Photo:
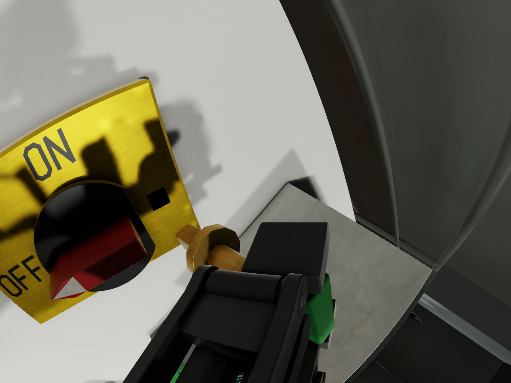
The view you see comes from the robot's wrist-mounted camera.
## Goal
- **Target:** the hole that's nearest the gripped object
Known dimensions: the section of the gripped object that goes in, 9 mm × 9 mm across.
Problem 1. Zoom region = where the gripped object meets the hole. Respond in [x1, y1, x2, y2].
[120, 180, 250, 310]
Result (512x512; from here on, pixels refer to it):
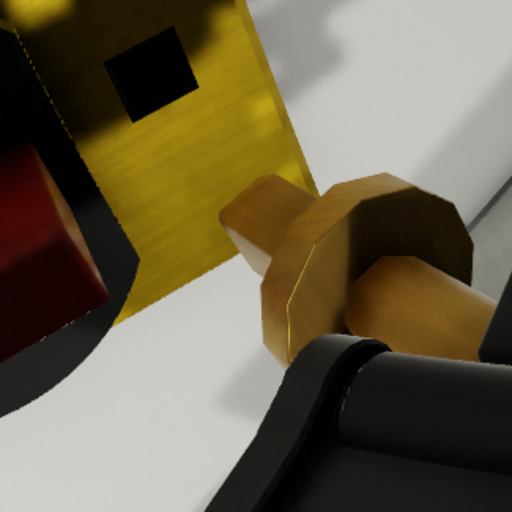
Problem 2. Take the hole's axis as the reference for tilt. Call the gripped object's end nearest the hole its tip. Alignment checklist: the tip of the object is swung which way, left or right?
left
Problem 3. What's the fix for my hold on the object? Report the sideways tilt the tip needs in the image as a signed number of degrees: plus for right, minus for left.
12°
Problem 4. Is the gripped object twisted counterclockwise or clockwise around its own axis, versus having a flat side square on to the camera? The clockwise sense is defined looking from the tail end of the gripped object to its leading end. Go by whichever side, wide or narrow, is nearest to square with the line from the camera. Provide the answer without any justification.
clockwise
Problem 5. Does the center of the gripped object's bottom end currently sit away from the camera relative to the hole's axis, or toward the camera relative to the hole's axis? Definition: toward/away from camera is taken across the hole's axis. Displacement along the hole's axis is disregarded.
away
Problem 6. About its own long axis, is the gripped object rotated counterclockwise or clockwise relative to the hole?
counterclockwise
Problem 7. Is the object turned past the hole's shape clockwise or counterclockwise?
counterclockwise
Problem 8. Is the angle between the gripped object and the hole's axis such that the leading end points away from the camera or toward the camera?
away
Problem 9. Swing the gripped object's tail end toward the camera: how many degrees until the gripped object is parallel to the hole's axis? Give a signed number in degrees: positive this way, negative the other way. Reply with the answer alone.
-7
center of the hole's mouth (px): (152, 75)
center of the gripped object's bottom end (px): (251, 214)
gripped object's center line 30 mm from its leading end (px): (405, 313)
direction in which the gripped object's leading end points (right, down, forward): [-0.72, -0.20, 0.67]
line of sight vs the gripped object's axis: 37°
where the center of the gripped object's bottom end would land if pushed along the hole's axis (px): (160, 83)
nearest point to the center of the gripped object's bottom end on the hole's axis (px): (242, 206)
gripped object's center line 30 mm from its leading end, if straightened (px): (372, 373)
